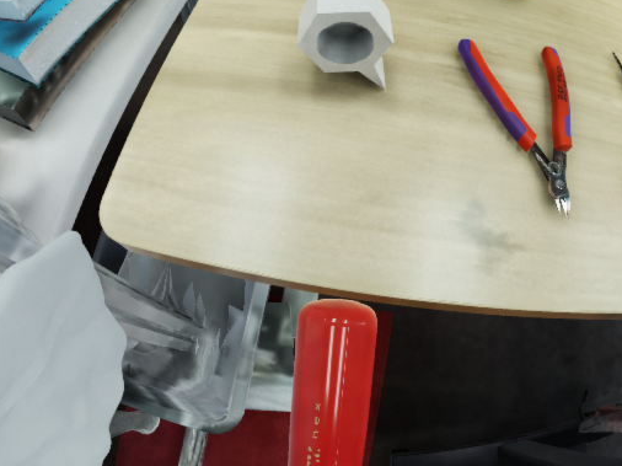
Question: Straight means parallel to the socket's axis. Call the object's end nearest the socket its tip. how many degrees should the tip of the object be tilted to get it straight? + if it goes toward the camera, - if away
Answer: -14.8°

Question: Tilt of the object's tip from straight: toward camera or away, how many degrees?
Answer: Toward, 14.8°

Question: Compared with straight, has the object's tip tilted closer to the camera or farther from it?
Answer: Closer to the camera.

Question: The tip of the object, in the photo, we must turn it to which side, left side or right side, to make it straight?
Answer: left

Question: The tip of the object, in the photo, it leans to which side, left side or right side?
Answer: right

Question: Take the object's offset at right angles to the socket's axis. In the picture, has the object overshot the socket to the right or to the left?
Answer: It has overshot to the left.

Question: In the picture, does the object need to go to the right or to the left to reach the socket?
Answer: It needs to go to the right.

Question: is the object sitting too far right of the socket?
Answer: no
